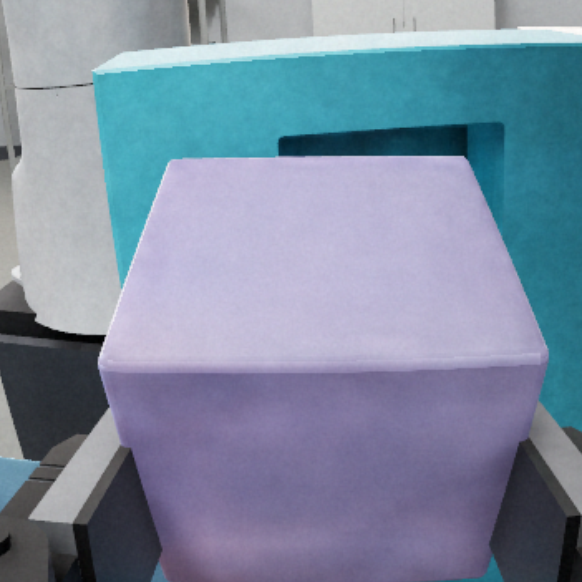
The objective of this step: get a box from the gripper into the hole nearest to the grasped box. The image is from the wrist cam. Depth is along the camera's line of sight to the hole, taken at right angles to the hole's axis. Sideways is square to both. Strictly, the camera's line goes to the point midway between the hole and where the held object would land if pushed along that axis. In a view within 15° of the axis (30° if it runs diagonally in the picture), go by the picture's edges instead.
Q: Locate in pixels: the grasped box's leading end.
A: (318, 275)
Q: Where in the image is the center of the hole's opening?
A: (397, 237)
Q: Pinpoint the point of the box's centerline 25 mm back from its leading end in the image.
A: (320, 369)
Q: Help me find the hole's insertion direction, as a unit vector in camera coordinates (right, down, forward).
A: [-0.10, -0.30, 0.95]
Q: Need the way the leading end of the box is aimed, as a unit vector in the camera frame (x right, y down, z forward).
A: [0.00, -0.52, 0.86]
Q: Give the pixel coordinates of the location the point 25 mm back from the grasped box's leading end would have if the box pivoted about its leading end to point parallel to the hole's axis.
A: (338, 337)
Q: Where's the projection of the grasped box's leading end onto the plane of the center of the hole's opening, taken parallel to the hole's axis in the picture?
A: (302, 224)
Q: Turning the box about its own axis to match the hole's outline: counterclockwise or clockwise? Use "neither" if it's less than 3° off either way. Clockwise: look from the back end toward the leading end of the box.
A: neither
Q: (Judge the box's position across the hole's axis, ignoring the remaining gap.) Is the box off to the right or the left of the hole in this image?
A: The left
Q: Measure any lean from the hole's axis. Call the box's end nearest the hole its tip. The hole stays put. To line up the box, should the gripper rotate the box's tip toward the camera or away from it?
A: Rotate the tip 10° away from the camera.
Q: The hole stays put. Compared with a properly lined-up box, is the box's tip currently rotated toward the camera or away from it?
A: The tip is rotated 10° toward the camera.
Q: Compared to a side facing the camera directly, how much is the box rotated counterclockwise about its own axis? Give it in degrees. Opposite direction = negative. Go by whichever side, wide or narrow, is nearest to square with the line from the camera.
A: 0
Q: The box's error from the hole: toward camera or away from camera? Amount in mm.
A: Toward camera, 13.2 mm.
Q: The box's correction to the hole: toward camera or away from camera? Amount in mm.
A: Away from camera, 13.2 mm.
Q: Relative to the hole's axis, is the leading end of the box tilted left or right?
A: Right
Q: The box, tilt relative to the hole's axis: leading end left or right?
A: Right
